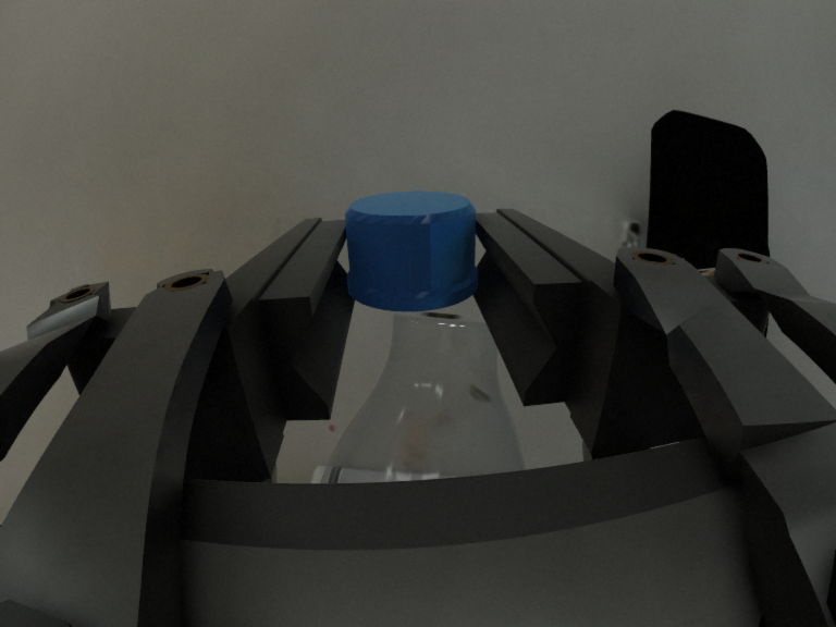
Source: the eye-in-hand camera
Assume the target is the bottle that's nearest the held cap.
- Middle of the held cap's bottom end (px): (412, 283)
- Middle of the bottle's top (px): (447, 318)
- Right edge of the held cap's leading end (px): (477, 283)
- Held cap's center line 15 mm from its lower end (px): (410, 225)
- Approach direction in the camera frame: [-0.09, 0.99, 0.09]
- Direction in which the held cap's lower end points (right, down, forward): [0.03, 0.89, 0.45]
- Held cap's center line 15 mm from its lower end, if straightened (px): (418, 224)
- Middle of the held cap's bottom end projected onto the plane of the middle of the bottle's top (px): (410, 312)
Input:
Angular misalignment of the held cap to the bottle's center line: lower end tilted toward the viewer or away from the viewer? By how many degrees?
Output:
Away, 22°
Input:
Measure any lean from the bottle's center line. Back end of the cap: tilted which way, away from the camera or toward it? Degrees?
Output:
Toward the camera, 22°
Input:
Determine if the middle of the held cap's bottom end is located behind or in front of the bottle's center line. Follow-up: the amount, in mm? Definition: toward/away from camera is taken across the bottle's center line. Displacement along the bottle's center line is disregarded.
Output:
Hard to tell from this view: probably between 4.0 mm behind and 15.0 mm behind. A closer look or another angle would help.
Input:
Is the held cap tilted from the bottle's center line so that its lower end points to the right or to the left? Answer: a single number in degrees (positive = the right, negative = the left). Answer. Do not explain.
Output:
6
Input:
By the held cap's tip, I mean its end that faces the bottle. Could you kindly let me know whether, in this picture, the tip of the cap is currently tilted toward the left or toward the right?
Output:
The tip is tilted toward the right.
